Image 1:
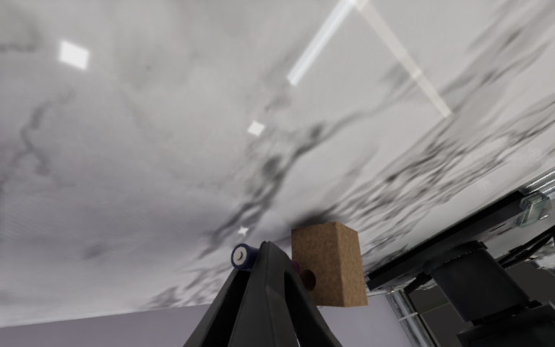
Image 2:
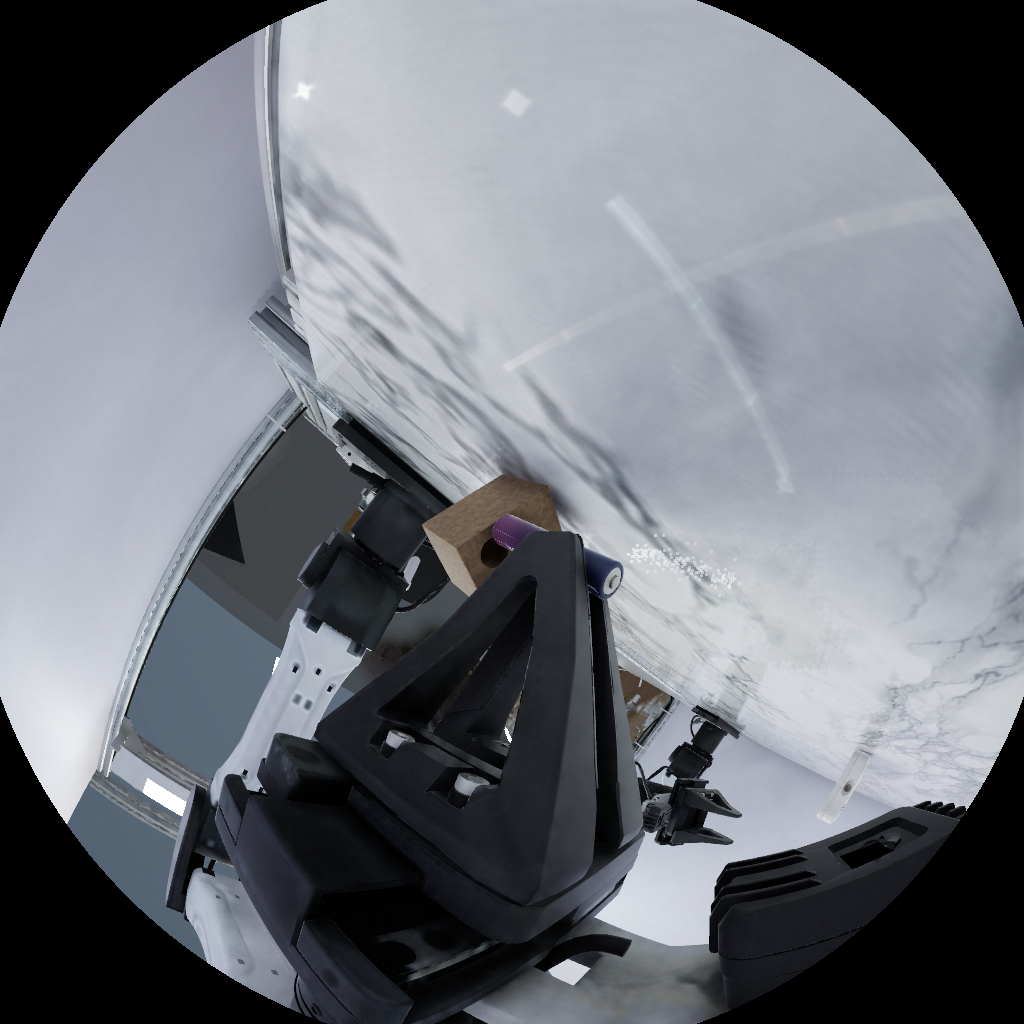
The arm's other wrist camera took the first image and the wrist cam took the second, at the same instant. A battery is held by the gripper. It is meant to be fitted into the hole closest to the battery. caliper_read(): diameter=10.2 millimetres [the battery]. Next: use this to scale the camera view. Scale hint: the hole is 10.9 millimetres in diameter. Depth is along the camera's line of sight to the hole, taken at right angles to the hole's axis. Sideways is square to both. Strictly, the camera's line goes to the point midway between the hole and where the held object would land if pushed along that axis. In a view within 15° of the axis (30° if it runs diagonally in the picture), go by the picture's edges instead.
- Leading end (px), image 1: (292, 270)
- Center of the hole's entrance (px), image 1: (306, 280)
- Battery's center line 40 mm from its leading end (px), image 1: (244, 257)
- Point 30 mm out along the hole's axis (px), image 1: (269, 277)
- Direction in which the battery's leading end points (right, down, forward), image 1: [0.54, 0.44, 0.72]
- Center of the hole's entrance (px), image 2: (494, 552)
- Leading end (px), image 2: (503, 528)
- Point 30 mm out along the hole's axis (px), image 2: (553, 585)
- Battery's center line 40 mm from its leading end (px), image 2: (602, 576)
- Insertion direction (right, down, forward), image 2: [-0.56, -0.22, 0.80]
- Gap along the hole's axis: 2.7 mm
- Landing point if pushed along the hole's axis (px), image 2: (499, 526)
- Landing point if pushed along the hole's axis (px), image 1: (295, 270)
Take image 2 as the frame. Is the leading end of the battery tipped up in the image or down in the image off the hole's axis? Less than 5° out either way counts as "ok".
ok
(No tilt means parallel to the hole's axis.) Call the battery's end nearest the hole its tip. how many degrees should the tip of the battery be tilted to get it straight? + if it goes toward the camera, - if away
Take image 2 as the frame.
-6°
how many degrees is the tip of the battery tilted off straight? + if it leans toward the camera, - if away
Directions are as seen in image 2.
+6°
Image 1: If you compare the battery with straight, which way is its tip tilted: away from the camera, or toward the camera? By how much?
Away from the camera, 5 degrees
